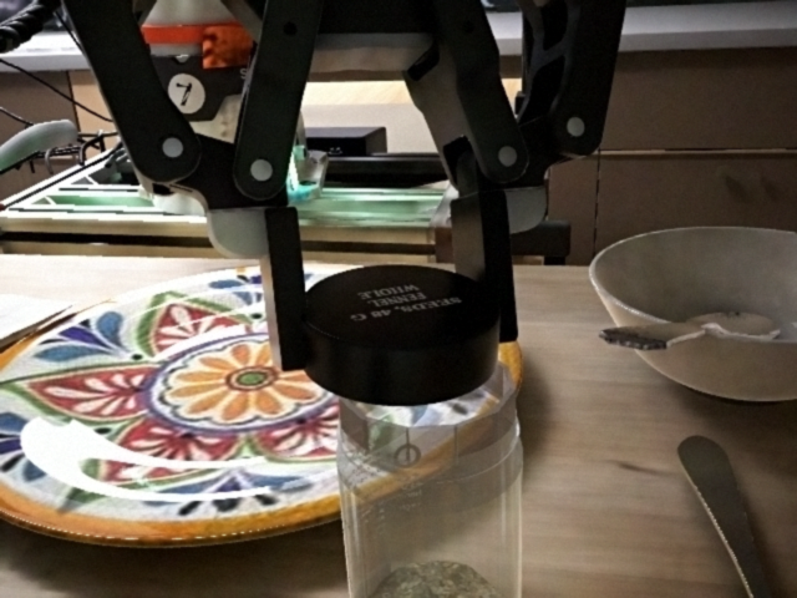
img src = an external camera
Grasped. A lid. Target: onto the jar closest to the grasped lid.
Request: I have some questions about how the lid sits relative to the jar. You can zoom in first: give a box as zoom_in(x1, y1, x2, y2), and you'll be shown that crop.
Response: zoom_in(230, 238, 590, 598)
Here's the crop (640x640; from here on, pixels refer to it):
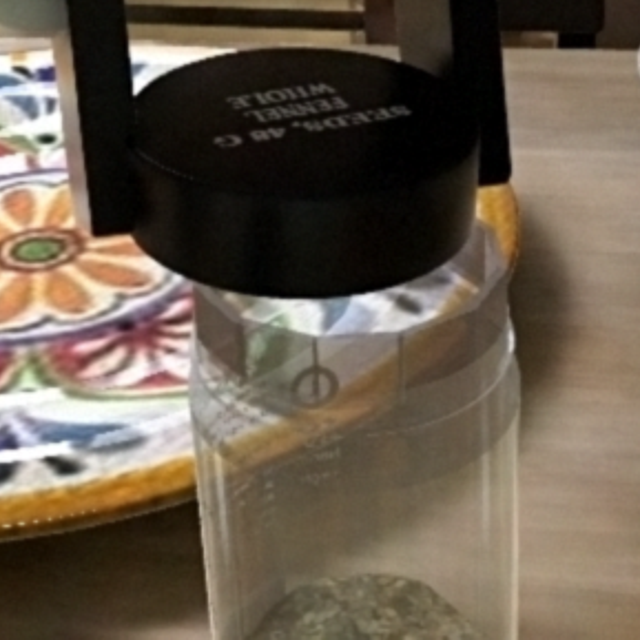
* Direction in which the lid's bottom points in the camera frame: [-0.01, 0.91, 0.42]
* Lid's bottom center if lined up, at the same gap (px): (346, 224)
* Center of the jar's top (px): (347, 256)
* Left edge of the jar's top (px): (191, 263)
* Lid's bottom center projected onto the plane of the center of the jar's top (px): (301, 234)
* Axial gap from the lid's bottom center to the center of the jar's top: 4.6 mm
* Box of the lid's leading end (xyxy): [123, 127, 475, 300]
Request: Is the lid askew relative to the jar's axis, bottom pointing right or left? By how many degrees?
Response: Left, 3 deg
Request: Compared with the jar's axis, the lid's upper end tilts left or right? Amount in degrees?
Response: Right, 3 deg
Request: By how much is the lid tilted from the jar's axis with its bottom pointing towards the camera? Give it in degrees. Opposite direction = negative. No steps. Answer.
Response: -2
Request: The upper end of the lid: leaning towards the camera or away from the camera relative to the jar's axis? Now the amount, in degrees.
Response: Towards, 2 deg
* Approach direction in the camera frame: [0.05, 0.92, 0.39]
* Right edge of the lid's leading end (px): (476, 205)
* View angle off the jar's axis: 61 deg
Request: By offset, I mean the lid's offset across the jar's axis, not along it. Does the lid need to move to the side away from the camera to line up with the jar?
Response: No
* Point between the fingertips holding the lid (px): (289, 219)
